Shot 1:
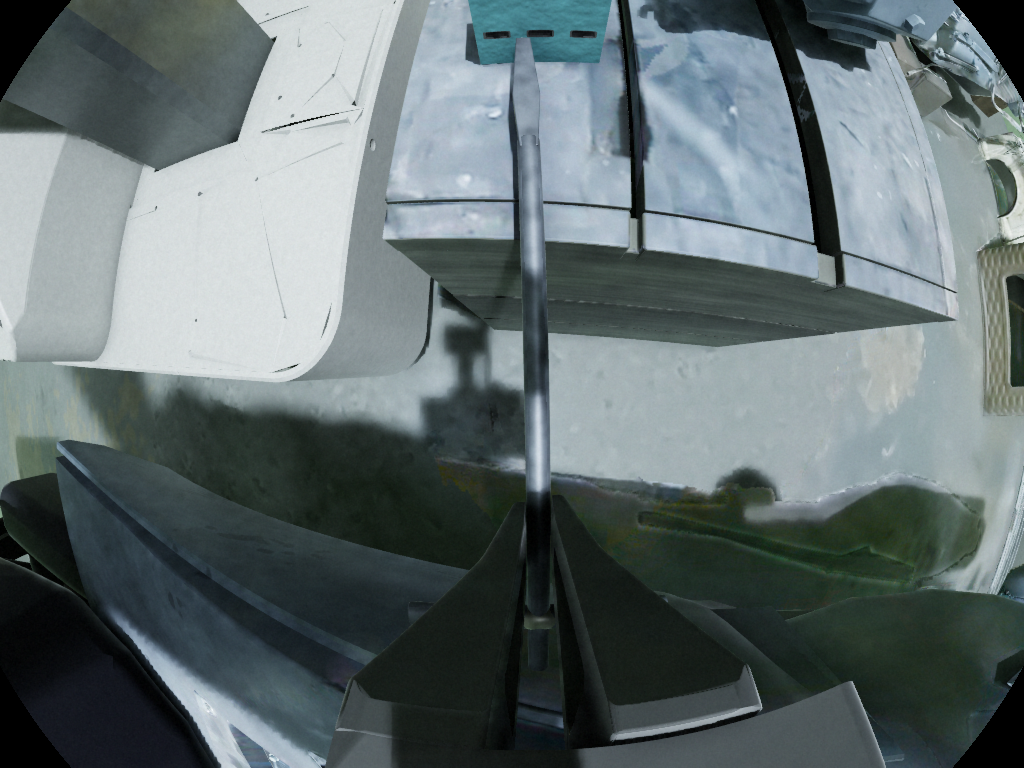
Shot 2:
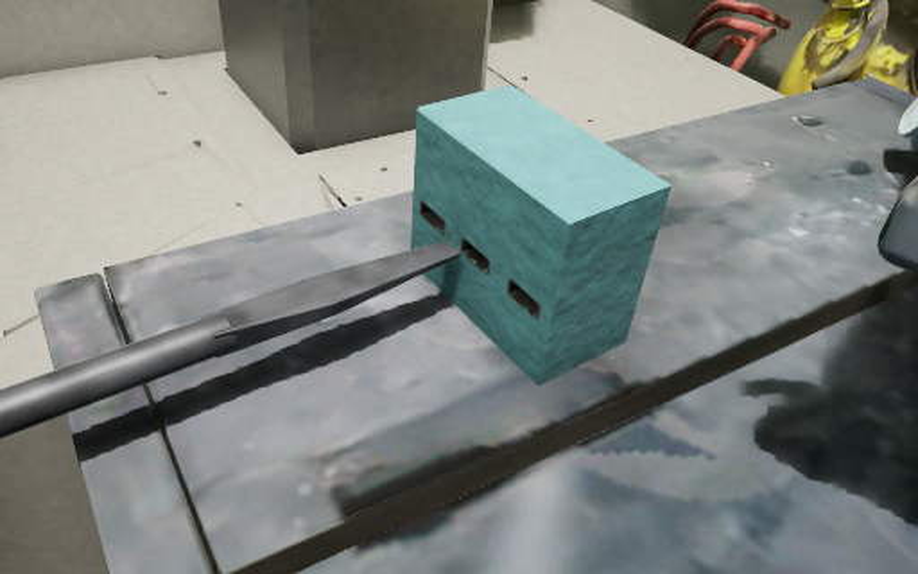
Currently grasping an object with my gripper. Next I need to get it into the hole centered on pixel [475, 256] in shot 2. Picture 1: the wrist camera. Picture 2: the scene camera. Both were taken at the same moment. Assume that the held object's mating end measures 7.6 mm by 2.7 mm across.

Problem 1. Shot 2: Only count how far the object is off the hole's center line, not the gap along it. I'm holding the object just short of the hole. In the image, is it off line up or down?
up
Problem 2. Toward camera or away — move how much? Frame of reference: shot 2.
5.6 mm toward the camera.
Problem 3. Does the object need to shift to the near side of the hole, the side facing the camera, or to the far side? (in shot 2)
near
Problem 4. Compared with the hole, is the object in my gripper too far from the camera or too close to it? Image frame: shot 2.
It's too far from the camera.
